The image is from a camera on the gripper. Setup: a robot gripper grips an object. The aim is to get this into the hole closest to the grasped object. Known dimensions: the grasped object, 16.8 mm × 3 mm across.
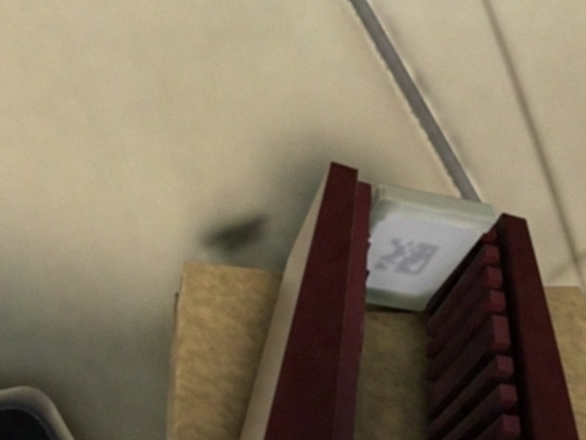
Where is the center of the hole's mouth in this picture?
(370, 303)
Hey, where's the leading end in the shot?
(373, 297)
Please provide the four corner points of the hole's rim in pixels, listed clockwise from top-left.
(316, 290), (419, 297), (423, 314), (318, 308)
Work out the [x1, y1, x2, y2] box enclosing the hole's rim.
[316, 290, 423, 314]
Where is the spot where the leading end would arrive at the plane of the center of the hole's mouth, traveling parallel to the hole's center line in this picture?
(370, 305)
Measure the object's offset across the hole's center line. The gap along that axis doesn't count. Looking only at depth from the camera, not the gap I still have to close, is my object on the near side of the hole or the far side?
It's on the near side.
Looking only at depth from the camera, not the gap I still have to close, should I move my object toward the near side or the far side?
Toward the far side.
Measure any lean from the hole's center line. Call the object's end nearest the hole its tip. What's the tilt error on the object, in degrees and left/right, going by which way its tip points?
7° left
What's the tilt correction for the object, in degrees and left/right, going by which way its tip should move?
7° right
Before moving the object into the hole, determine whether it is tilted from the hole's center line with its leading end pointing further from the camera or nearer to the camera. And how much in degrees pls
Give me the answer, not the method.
8 degrees further
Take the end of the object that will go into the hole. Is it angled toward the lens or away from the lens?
Away from the lens
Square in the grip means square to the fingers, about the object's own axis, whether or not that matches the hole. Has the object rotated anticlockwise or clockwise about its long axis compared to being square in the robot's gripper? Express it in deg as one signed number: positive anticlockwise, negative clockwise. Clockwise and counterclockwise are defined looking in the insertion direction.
6
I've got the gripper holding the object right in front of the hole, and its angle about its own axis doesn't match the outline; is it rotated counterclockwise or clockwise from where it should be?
It's rotated 4° clockwise from where it should be.
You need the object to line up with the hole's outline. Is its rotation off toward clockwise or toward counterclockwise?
It's off toward clockwise.
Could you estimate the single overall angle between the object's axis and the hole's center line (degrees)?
11
